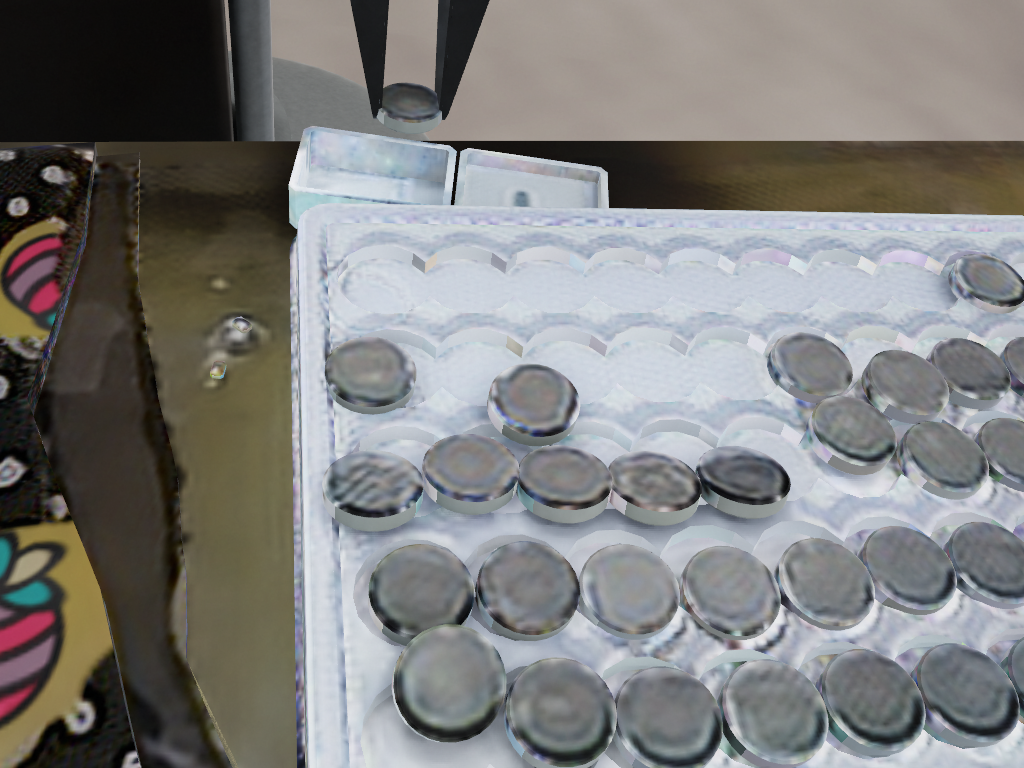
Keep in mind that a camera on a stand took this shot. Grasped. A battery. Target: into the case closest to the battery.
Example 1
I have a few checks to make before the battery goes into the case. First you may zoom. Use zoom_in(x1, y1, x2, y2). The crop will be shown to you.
zoom_in(220, 0, 620, 400)
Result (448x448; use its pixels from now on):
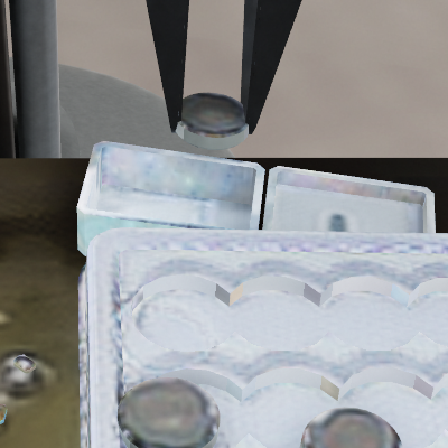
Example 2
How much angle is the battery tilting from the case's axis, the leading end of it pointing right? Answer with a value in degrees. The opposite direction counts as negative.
0
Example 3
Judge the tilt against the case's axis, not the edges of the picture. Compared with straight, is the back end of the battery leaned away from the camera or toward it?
Away from the camera
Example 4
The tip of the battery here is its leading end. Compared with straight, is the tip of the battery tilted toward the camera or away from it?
The tip is tilted 2° toward the camera.
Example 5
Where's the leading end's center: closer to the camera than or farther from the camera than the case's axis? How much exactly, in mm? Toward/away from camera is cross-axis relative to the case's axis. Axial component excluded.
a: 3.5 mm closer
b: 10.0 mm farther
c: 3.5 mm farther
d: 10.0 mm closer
c
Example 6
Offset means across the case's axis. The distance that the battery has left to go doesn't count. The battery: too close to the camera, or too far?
Too far
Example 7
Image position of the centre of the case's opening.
(174,187)
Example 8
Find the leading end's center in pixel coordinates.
(211,130)
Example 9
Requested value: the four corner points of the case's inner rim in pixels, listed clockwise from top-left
(102,145), (257,168), (249,231), (85,208)
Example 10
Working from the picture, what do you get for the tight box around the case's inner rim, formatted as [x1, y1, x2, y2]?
[85, 145, 257, 231]
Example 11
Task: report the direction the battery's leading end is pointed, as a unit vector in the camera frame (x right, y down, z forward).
[-0.14, 0.65, 0.74]
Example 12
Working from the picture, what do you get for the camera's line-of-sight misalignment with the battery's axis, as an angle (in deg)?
55
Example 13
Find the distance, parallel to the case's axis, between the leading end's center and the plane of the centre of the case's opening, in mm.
8.7 mm
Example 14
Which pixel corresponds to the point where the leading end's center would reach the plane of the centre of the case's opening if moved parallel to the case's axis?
(207,176)
